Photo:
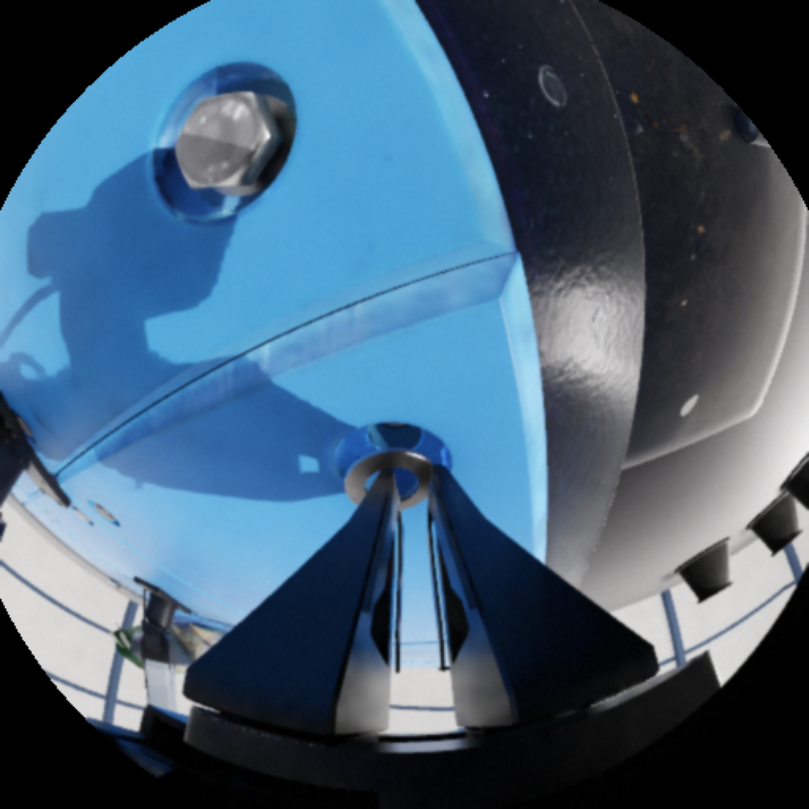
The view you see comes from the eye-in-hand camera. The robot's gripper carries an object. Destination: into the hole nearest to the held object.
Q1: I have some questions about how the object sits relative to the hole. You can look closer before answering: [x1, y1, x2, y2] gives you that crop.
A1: [300, 330, 500, 530]
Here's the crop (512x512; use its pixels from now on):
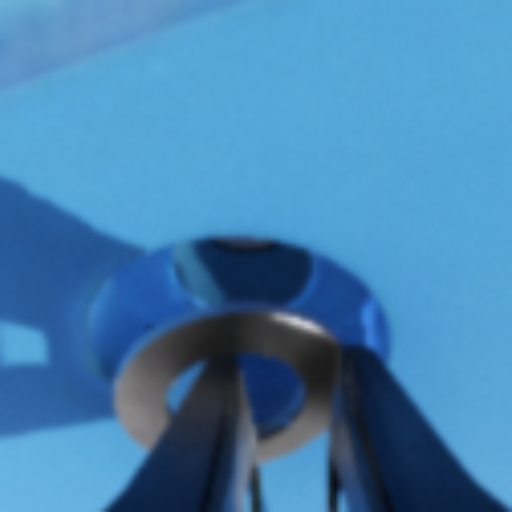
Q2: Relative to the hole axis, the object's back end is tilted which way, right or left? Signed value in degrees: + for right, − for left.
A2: 9
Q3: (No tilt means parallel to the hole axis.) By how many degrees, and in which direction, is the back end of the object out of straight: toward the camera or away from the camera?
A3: 4°, toward the camera
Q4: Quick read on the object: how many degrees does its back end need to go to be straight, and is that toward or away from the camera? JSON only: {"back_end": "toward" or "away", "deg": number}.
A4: {"back_end": "away", "deg": 4}
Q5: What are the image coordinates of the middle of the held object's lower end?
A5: x=233, y=386
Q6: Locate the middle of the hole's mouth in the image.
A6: x=238, y=349
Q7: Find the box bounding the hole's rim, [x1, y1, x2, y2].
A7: [88, 238, 389, 433]
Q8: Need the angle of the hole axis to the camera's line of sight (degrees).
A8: 50
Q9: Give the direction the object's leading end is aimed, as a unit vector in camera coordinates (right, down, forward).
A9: [-0.15, -0.57, 0.81]
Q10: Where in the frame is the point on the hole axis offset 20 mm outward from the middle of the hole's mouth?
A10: x=231, y=479
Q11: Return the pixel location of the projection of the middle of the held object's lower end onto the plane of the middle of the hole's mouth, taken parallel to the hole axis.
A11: x=235, y=347
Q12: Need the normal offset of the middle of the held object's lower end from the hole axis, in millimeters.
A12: 0.6
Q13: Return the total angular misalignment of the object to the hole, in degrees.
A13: 10
